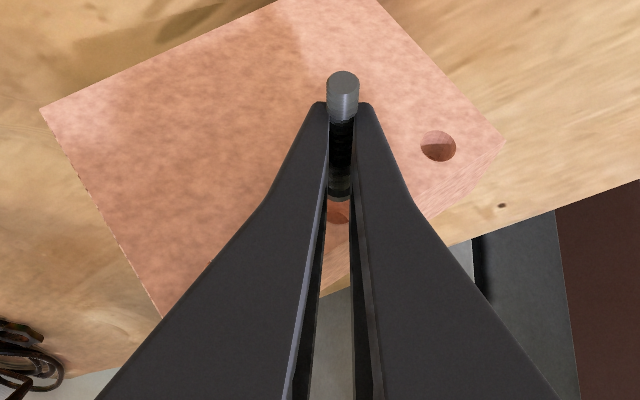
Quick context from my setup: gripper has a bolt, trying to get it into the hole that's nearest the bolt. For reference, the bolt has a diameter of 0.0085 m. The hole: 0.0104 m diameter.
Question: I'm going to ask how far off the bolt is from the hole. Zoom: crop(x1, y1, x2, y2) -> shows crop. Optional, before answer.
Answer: crop(260, 100, 420, 260)
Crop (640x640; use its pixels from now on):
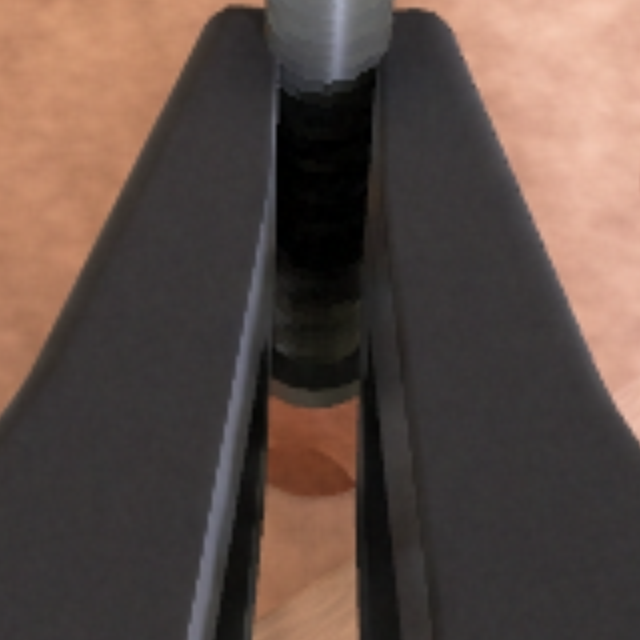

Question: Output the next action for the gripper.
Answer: Swing the bolt's back end 5° right, pivoting on its leading end. Shift the bolt 0.9 mm right and 3.8 mm away from the camera. Then push it straight in.
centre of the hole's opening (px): [312, 425]
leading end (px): [314, 355]
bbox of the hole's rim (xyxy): [233, 355, 390, 497]
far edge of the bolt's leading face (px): [329, 293]
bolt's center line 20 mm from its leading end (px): [322, 180]
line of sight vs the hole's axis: 26°
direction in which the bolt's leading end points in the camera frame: [0.01, 0.43, 0.90]
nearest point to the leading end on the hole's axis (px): [341, 304]
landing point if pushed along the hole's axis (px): [287, 472]
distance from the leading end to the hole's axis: 3.9 mm
